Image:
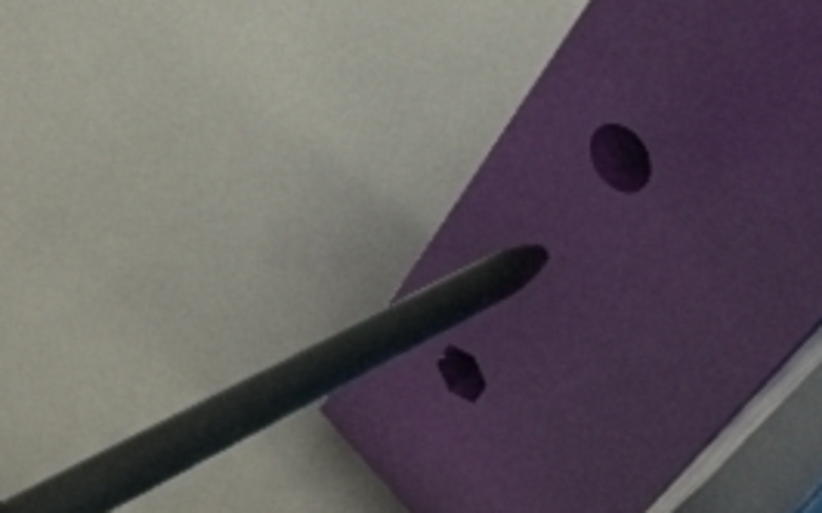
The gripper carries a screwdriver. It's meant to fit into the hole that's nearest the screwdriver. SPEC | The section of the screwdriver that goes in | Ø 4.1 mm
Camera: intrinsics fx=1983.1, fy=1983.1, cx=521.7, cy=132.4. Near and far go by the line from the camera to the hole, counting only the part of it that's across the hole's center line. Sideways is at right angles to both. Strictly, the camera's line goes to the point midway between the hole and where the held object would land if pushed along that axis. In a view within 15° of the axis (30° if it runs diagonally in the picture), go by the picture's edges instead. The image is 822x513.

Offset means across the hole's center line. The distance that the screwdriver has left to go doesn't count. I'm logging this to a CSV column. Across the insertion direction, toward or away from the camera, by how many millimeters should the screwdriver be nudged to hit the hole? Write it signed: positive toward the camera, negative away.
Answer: 5.7
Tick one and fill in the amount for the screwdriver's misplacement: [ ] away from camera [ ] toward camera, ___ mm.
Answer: Away from camera, 5.7 mm
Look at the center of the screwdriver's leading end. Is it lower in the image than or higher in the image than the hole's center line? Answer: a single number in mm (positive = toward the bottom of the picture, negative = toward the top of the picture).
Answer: 3.4
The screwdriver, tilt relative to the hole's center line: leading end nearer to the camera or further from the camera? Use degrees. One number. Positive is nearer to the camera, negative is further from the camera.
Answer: -7
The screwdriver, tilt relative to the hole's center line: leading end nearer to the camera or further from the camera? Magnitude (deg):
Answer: Further, 7°
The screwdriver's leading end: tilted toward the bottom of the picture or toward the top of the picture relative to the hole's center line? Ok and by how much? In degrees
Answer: Down, 4°
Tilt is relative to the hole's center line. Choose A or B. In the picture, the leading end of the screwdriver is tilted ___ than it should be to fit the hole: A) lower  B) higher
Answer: A
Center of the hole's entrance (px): (620, 158)
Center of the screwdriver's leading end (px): (542, 253)
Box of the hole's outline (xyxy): [589, 122, 651, 193]
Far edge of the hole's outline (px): (597, 173)
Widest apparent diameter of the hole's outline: 76 px
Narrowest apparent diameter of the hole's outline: 55 px
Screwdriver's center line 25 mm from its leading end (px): (369, 343)
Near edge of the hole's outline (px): (643, 142)
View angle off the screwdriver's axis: 40°
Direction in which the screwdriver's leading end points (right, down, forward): [0.57, -0.25, 0.78]
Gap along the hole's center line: 9.4 mm
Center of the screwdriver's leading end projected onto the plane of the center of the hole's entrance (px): (603, 212)
